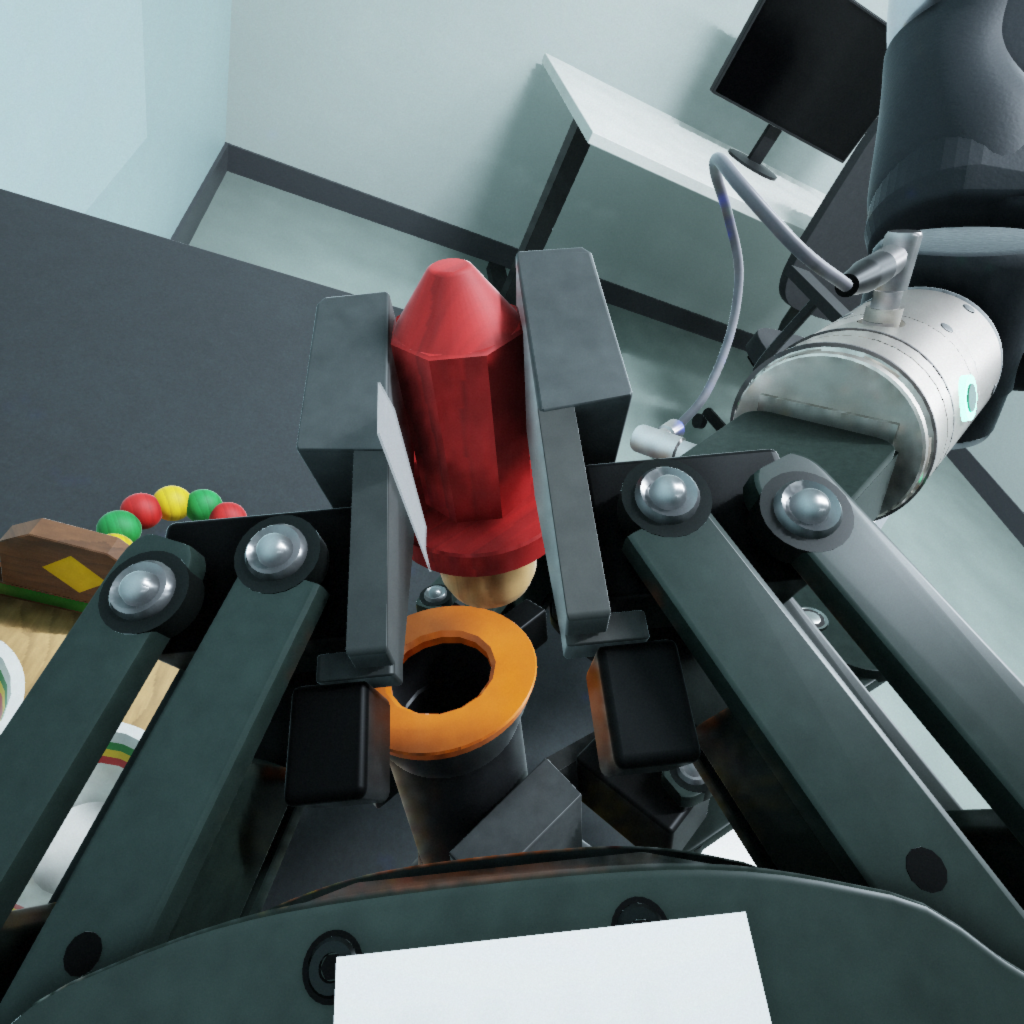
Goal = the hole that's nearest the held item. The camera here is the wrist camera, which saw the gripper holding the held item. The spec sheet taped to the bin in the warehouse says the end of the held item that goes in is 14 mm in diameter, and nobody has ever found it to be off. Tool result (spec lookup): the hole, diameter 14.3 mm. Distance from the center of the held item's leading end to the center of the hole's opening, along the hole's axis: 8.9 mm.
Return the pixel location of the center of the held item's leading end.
[489, 574]
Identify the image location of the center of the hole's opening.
[439, 669]
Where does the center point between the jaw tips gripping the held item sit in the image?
[457, 316]
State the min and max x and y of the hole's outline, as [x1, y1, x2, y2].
[387, 633, 491, 710]
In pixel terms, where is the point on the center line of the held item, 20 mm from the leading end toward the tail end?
[476, 472]
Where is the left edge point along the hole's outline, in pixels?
[387, 680]
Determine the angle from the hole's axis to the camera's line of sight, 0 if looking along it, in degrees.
45
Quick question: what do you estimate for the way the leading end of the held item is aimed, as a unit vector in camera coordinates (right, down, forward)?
[0.06, 0.71, 0.70]
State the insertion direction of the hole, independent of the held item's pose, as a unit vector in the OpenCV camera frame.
[0.10, 0.85, 0.52]
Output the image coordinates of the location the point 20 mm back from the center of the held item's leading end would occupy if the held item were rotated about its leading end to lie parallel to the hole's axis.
[471, 453]
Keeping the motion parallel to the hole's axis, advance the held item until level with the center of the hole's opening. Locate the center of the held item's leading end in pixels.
[496, 620]
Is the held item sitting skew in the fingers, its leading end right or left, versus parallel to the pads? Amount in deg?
0°
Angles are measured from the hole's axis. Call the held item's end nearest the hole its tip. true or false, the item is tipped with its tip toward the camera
false
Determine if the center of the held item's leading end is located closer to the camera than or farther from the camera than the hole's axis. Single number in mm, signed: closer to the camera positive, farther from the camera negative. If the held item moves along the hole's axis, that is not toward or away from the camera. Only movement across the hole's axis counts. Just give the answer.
-8
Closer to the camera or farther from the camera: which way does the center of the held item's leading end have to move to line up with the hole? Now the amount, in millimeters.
8 mm closer
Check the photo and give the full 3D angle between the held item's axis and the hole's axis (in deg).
13
